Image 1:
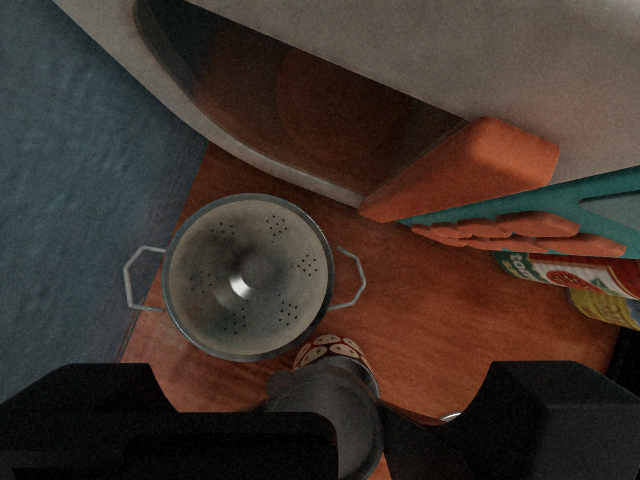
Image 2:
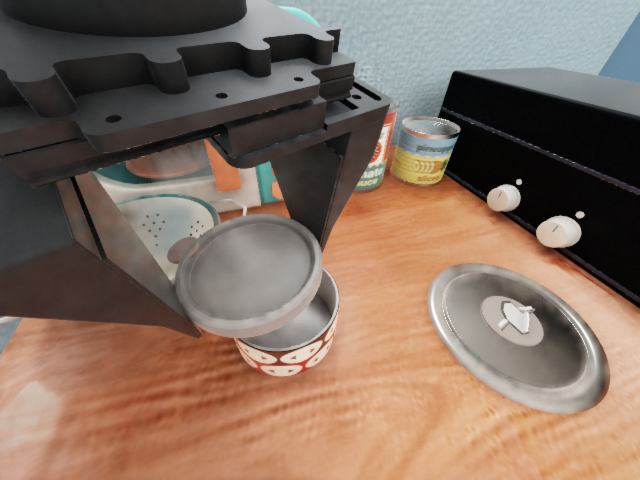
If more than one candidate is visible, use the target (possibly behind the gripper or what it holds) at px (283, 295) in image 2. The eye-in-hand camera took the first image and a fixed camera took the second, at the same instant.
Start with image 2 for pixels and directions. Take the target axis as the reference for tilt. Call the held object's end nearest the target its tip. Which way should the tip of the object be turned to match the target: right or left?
Left

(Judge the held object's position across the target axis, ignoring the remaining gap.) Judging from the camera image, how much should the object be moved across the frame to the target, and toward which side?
12 mm toward the right

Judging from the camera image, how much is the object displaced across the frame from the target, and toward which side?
12 mm toward the left

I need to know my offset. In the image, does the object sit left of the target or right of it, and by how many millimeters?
Left of it, 12 mm

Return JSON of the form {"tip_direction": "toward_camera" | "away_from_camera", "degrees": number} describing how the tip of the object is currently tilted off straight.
{"tip_direction": "away_from_camera", "degrees": 2}

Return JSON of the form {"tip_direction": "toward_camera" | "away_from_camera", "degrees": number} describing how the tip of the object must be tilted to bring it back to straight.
{"tip_direction": "toward_camera", "degrees": 2}
